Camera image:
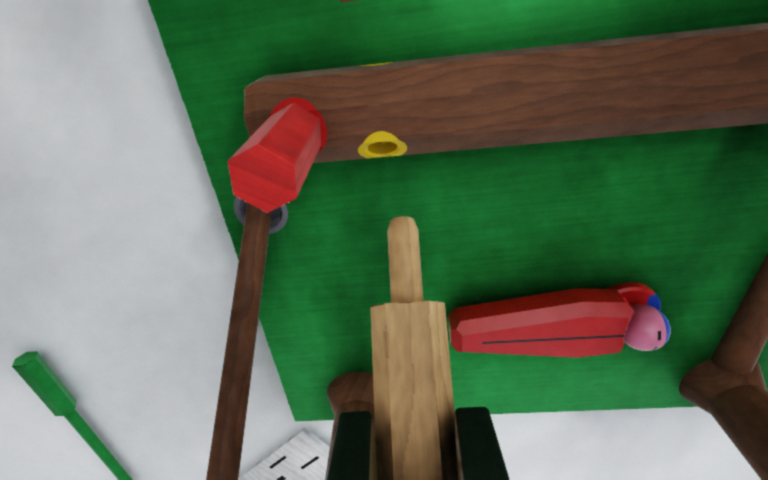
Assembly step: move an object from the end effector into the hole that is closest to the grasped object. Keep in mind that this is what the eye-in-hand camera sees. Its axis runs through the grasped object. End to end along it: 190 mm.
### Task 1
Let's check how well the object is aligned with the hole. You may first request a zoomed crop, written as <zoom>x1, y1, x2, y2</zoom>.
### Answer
<zoom>220, 60, 480, 320</zoom>
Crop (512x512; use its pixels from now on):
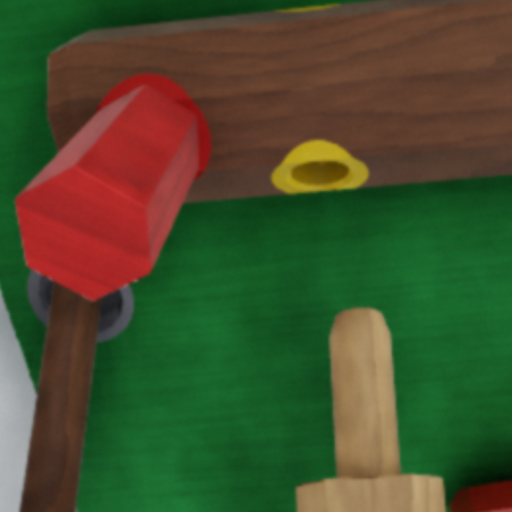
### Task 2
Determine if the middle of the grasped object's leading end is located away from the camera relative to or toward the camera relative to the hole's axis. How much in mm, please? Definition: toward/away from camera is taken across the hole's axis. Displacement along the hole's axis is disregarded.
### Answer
4.3 mm toward
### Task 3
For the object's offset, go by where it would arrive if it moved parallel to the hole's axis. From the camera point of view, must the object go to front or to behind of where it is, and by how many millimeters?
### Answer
To behind, 4.3 mm
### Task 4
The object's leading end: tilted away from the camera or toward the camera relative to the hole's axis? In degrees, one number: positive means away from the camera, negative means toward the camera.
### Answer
4
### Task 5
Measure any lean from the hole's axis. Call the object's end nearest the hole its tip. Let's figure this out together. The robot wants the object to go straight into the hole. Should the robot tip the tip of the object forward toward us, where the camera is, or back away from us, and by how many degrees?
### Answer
Forward toward us, 4 degrees.
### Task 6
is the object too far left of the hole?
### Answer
no
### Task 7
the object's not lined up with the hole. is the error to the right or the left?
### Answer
to the right
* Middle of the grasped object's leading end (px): (358,314)
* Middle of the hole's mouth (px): (320,176)
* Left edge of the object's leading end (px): (332,315)
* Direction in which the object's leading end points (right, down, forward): [-0.05, -0.96, 0.27]
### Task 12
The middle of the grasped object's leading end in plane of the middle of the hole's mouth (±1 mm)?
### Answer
No
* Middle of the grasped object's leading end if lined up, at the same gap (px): (328,323)
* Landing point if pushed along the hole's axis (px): (348,160)
